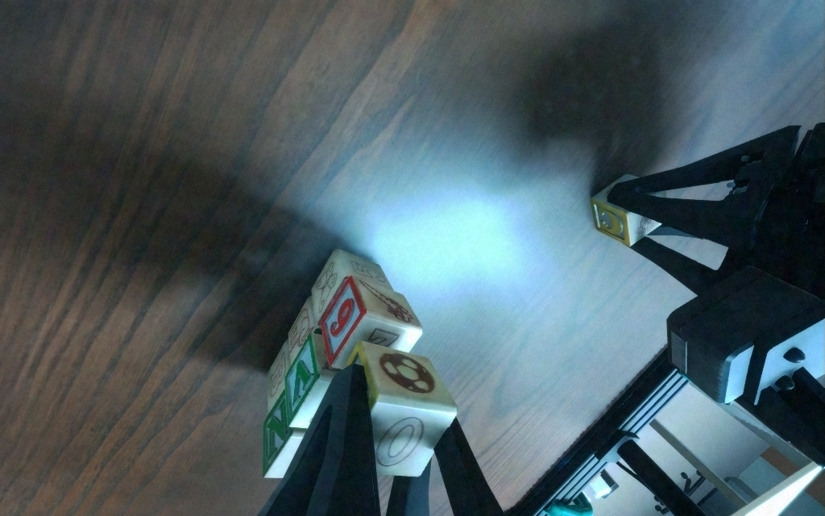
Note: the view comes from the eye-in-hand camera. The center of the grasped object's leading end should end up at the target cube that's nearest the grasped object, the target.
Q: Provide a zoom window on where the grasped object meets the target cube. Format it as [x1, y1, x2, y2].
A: [230, 300, 440, 510]
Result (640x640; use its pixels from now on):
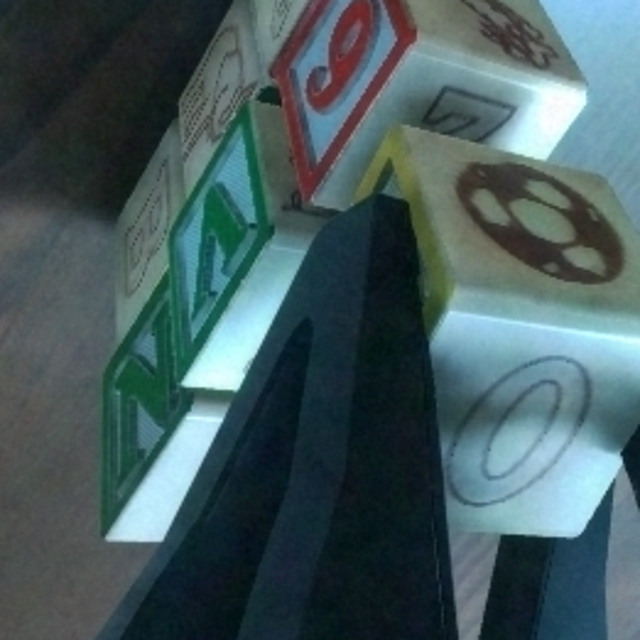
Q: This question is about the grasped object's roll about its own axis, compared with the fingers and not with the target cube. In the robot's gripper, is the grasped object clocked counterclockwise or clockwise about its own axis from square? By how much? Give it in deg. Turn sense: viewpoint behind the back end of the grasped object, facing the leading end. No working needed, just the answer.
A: counterclockwise, 4°
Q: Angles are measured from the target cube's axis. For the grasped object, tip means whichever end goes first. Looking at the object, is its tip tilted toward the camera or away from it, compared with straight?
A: away
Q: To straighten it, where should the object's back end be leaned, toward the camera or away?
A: It should be leaned away from the camera.
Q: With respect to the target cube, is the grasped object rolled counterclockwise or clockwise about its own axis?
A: counterclockwise
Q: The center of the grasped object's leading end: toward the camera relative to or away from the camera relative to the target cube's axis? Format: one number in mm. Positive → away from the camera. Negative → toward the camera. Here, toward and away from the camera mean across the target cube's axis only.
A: 3
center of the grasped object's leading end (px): (451, 240)
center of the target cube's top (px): (453, 150)
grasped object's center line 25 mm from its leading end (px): (506, 393)
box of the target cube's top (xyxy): [303, 37, 594, 246]
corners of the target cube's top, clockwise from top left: (413, 37), (594, 95), (488, 246), (303, 208)
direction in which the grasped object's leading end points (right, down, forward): [-0.33, -0.35, 0.88]
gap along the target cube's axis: 11 mm
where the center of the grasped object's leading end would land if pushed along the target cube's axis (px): (429, 179)
